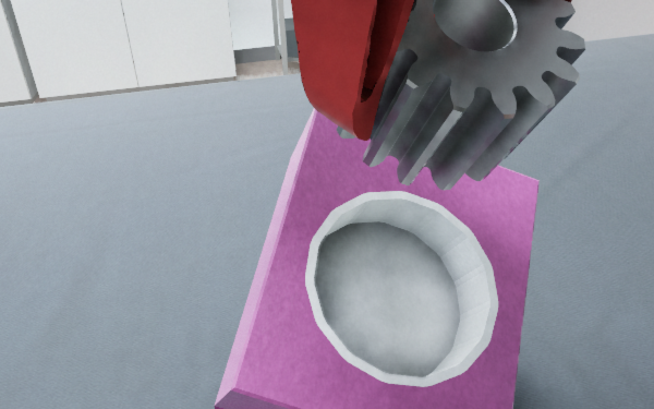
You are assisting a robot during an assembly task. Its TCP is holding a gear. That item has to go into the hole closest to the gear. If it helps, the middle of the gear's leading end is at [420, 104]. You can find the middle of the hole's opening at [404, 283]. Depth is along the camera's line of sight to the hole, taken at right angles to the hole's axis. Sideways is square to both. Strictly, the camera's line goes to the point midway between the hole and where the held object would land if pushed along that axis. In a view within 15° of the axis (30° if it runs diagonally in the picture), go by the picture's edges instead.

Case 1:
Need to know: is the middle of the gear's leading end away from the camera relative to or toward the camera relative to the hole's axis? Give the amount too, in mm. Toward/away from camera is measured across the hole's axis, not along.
away, 18.5 mm
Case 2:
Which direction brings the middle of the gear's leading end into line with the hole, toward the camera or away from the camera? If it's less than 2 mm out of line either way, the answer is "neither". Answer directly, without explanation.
toward
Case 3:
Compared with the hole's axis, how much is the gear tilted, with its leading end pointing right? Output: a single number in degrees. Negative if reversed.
4
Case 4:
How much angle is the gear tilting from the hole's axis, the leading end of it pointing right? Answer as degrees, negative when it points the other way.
4
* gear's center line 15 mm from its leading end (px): [450, 56]
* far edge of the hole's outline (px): [456, 225]
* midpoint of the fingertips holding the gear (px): [446, 94]
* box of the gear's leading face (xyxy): [325, 29, 511, 190]
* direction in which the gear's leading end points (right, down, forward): [-0.15, 0.37, 0.92]
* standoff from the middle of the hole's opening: 28.4 mm
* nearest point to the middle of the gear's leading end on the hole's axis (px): [462, 241]
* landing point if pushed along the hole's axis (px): [373, 167]
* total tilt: 4 deg
